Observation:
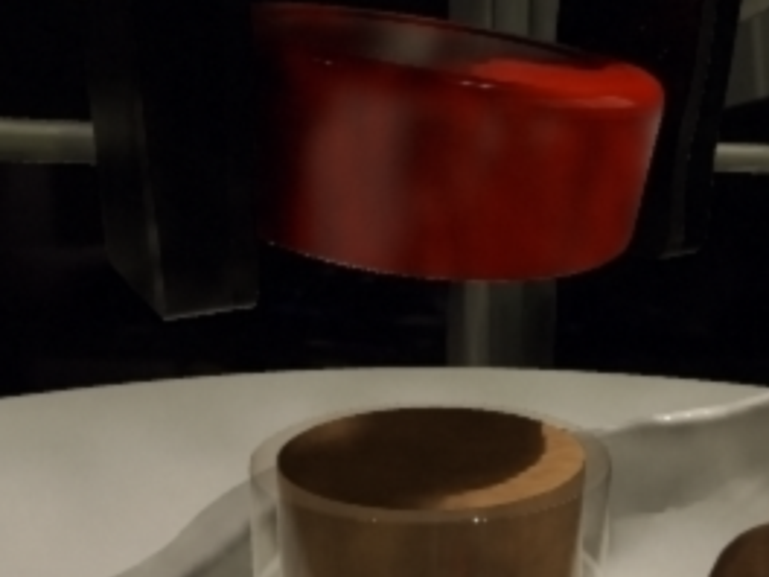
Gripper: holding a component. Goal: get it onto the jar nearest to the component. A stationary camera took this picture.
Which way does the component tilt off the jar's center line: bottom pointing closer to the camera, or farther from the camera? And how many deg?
17° farther
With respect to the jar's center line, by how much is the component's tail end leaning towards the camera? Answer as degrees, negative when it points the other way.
17
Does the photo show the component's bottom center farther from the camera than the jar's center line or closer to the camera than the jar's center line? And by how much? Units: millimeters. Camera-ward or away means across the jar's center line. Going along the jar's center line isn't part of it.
1.3 mm farther
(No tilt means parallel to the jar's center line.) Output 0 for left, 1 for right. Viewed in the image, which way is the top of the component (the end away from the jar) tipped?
1
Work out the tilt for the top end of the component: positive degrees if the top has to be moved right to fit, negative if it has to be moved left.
-7°
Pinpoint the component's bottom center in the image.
(420, 193)
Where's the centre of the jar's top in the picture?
(433, 446)
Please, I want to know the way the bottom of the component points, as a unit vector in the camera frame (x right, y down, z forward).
[-0.15, 0.89, 0.44]
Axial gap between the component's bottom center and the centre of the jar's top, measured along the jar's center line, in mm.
26.8 mm
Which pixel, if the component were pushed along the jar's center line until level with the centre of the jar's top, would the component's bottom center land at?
(419, 442)
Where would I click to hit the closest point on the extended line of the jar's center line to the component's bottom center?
(435, 193)
